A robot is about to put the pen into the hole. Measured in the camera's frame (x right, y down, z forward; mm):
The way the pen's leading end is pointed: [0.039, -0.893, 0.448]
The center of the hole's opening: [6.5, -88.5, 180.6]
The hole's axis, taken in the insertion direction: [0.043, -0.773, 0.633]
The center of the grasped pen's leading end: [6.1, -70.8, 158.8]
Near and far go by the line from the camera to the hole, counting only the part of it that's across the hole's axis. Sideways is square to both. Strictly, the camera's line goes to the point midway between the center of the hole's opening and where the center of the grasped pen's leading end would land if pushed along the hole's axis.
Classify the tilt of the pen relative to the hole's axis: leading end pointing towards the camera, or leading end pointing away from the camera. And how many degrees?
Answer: Towards, 13°
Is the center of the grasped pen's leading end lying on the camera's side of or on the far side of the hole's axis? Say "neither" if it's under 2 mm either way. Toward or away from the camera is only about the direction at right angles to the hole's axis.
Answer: Camera's side
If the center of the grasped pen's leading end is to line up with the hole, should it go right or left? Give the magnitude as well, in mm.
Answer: Left, 0.7 mm
